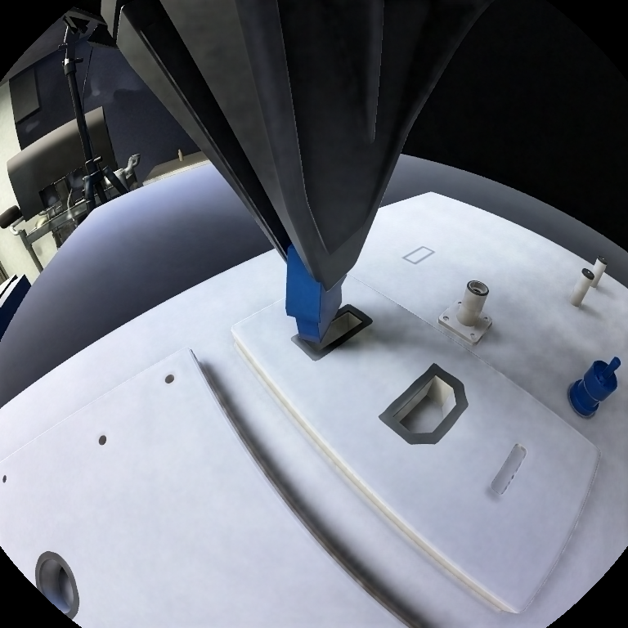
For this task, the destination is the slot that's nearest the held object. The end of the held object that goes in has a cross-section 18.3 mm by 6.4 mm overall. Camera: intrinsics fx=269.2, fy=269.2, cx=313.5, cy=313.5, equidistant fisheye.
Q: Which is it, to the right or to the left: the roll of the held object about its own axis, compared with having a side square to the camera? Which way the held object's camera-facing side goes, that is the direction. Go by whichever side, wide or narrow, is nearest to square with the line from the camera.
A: left
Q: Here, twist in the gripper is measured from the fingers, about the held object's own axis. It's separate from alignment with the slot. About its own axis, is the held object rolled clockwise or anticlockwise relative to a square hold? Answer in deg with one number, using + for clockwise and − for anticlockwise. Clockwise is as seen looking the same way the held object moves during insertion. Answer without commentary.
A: -27
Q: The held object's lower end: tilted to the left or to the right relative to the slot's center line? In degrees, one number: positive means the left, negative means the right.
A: -1
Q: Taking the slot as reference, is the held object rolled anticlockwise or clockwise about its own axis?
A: anticlockwise
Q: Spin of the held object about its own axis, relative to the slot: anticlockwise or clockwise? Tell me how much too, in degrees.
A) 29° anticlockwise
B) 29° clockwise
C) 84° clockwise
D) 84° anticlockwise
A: A
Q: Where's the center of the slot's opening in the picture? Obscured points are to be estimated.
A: (333, 329)
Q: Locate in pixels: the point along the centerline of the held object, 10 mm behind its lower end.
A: (319, 292)
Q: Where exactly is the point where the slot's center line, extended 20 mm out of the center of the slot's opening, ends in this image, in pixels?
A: (330, 275)
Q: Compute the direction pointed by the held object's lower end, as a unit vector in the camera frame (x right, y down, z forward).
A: [0.10, 0.73, 0.67]
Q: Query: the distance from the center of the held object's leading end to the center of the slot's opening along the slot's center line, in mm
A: 4.7 mm
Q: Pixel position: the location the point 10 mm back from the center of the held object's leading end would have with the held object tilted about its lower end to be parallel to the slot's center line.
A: (319, 292)
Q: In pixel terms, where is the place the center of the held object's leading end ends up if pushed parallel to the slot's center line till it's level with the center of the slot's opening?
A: (323, 330)
